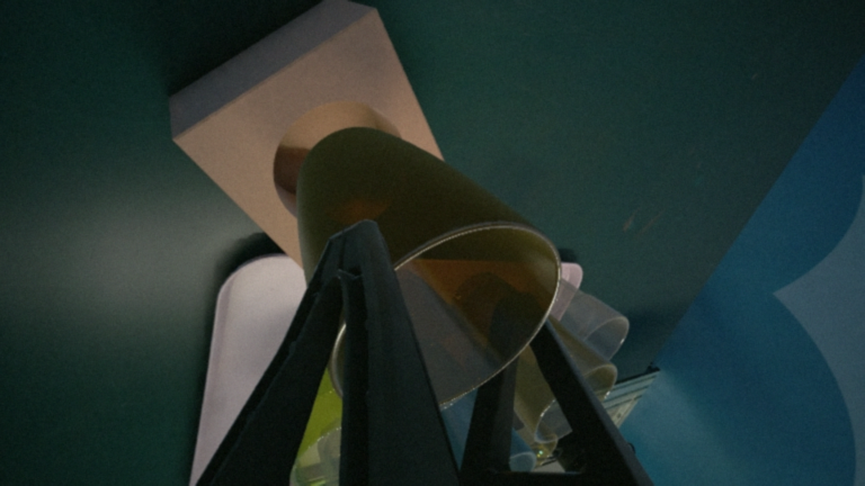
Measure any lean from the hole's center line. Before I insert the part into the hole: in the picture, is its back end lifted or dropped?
Dropped
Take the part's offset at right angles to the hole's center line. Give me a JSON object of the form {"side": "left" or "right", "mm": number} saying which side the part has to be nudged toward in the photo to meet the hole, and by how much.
{"side": "right", "mm": 1}
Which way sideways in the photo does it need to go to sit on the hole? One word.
right
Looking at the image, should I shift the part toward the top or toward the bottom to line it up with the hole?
Shift it toward the bottom of the image.
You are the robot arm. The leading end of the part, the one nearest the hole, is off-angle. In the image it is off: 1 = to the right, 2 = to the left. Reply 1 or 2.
1
